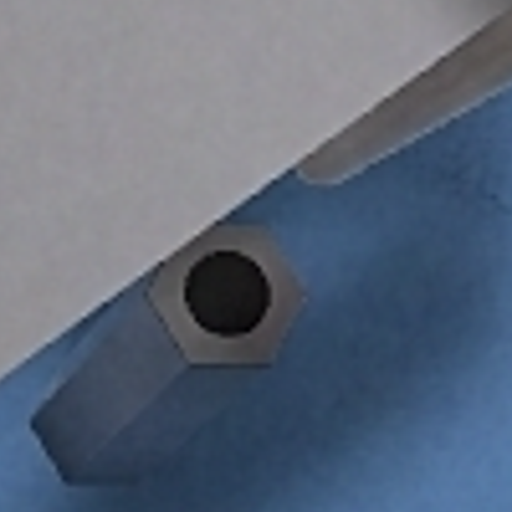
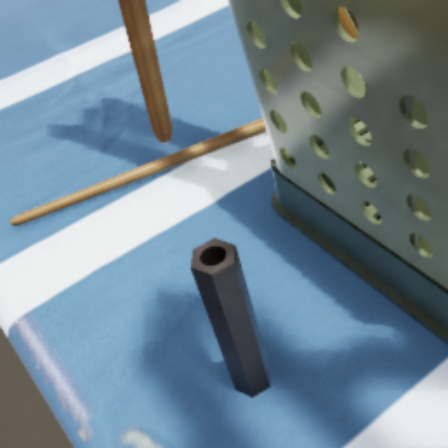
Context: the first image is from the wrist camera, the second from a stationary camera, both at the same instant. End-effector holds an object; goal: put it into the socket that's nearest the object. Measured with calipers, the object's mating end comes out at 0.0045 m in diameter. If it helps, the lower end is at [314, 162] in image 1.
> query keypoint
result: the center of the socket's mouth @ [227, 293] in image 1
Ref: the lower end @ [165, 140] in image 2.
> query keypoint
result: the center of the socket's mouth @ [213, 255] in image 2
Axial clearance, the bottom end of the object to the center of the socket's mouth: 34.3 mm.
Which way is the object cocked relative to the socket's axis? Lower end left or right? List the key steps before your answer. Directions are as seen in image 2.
Lower end at [165, 140]
20 mm back along its center line: [141, 42]
If it were straight, that would be at [132, 44]
The difference has a component of 9.2 px right
At about 5.97 px/mm, that's 9.2 / 5.97 = 1.5 mm
Its top leans asin(1.5 / 20) = 4° that way, so its lower end points left
Final answer: Left
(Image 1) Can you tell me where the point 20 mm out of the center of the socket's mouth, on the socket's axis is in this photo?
[285, 235]
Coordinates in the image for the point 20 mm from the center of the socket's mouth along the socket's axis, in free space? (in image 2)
[192, 191]
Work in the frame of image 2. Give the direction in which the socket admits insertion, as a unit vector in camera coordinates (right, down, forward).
[0.12, 0.68, 0.72]
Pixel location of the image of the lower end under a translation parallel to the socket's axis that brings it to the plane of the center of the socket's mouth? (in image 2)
[205, 259]
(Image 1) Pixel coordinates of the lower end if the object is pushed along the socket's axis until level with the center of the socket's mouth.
[212, 270]
